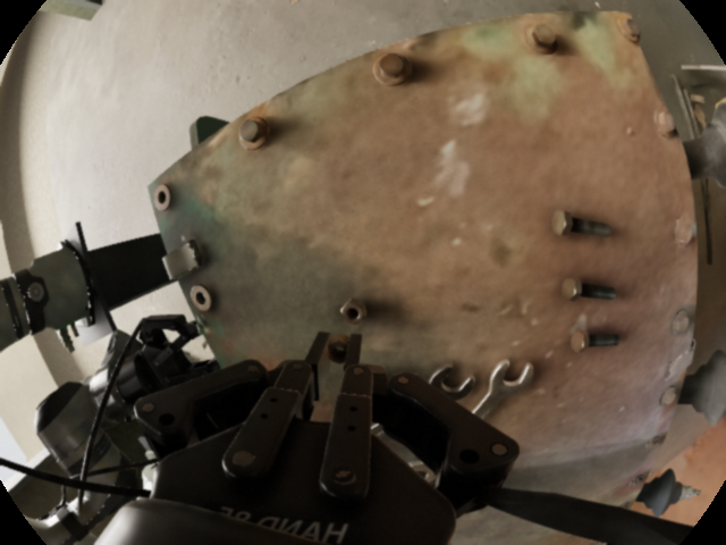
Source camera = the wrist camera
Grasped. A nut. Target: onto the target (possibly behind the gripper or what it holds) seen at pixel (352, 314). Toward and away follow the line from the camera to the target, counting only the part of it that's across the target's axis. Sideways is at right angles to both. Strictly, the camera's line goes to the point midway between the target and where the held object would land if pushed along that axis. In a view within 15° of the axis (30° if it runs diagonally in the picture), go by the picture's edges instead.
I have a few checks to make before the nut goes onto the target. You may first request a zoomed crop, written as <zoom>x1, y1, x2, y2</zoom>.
<zoom>300, 260, 420, 380</zoom>
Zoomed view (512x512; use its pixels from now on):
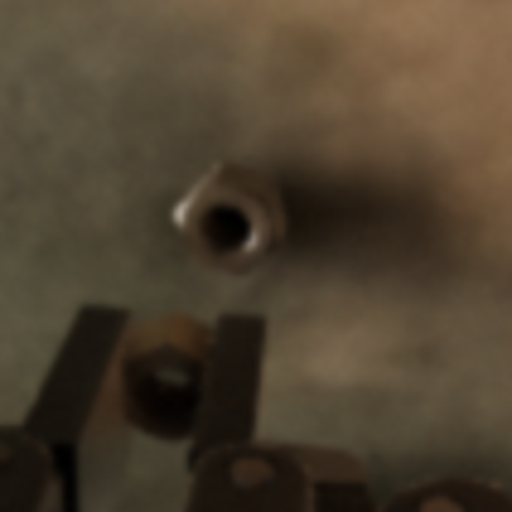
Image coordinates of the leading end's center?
(176, 358)
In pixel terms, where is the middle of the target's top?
(226, 230)
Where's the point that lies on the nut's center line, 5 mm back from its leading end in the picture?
(171, 380)
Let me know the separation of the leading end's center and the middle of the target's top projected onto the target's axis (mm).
26 mm
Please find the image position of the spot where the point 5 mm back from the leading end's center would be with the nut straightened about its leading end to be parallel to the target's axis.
(167, 377)
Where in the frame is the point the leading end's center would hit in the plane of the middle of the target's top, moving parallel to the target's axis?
(218, 276)
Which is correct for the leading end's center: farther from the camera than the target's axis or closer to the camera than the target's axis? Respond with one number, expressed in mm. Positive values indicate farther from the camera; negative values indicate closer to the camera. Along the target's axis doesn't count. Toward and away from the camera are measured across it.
8
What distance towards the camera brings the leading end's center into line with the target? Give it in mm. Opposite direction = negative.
8
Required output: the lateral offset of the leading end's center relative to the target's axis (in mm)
8 mm
